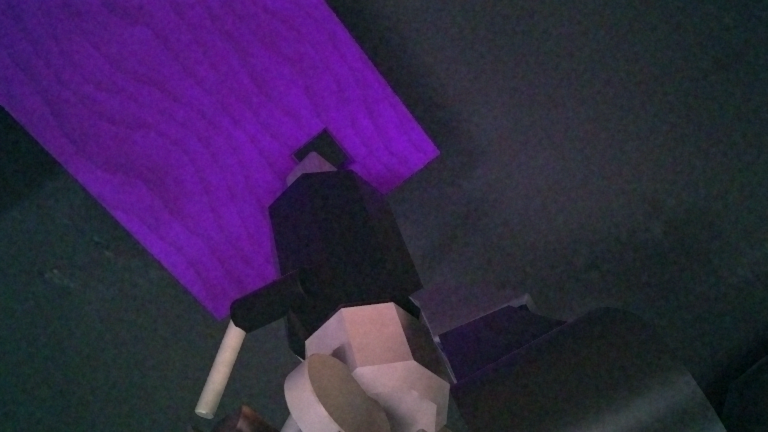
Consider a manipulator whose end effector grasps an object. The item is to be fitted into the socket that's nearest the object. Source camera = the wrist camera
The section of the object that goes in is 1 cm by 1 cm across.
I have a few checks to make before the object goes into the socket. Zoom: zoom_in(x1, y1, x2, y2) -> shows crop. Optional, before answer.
zoom_in(200, 70, 380, 250)
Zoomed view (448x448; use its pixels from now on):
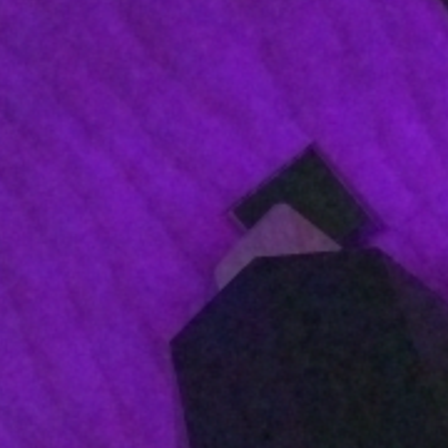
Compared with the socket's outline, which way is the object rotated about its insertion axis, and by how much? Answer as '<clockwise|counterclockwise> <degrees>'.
counterclockwise 9
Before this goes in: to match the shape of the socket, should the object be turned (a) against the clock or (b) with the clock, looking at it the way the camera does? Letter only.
b
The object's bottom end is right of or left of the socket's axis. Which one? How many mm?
2.9 mm left
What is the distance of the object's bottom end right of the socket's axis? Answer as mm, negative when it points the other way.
-2.9
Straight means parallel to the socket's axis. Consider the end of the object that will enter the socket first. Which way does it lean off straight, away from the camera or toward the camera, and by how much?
Toward the camera, 11°
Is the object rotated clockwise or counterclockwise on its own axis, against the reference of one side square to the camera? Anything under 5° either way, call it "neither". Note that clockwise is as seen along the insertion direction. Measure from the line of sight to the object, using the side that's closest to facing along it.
Counterclockwise
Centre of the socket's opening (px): [303, 224]
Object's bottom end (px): [279, 245]
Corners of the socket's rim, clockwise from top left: [221, 217], [313, 145], [384, 232], [293, 301]
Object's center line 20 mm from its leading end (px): [310, 352]
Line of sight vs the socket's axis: 19°
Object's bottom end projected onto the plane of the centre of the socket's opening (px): [275, 234]
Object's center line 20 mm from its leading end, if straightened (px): [299, 317]
